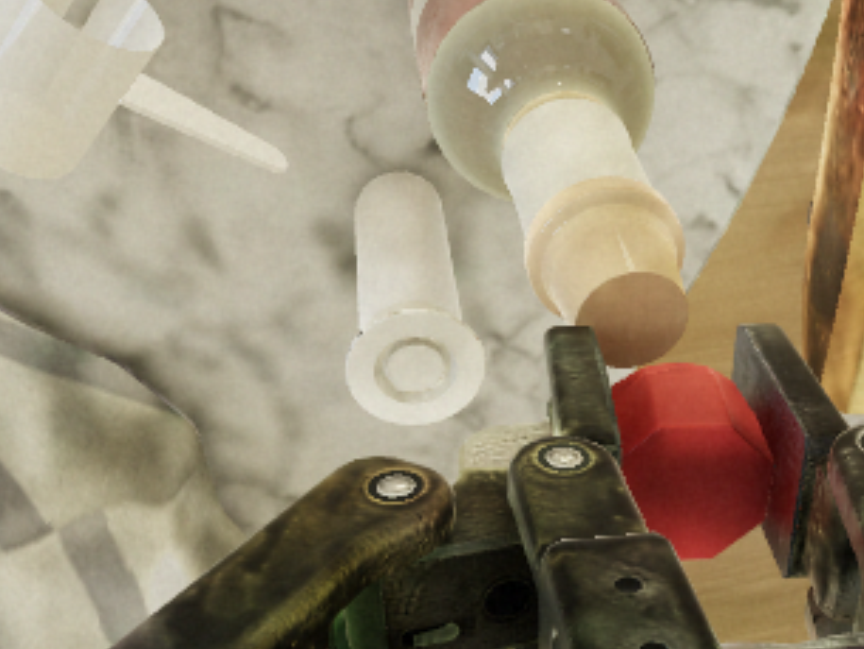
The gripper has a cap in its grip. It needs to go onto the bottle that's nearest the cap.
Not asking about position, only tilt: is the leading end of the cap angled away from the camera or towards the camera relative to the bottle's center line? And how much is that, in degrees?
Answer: 6 degrees away

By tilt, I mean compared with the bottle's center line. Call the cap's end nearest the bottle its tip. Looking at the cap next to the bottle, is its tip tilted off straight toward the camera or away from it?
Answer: Its tip is tilted off away from the camera.

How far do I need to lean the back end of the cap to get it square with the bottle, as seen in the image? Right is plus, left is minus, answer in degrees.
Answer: 3°

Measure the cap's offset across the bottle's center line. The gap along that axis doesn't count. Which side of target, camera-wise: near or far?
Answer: Far.

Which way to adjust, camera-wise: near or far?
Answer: Near.

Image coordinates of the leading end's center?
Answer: [669, 432]

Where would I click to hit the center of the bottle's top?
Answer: [632, 322]

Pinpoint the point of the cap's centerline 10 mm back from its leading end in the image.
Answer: [681, 475]

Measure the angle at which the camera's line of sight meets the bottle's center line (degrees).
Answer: 37

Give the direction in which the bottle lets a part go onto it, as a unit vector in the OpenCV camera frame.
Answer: [-0.16, -0.49, 0.86]

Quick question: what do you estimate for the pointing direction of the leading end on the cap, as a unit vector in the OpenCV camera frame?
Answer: [-0.08, -0.43, 0.90]

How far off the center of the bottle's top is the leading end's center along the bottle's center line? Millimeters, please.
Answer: 16.5 mm

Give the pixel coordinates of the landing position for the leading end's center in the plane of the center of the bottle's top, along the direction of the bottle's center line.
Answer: [642, 364]

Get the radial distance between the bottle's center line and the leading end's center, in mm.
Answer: 8.3
